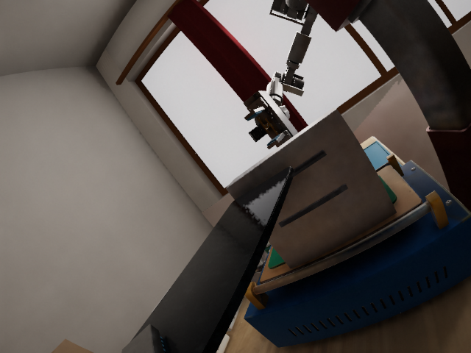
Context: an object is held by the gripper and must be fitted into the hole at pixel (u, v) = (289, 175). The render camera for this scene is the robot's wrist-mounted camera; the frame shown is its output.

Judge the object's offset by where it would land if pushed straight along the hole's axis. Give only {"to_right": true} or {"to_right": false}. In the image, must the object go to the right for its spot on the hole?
{"to_right": true}
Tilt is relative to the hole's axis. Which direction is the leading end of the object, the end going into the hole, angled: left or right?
right
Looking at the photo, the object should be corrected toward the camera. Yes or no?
Yes
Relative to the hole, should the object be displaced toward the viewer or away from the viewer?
Toward the viewer
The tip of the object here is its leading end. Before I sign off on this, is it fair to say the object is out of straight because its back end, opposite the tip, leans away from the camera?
Yes
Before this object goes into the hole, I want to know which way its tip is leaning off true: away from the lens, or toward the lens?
Toward the lens
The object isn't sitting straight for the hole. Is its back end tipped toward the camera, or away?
Away
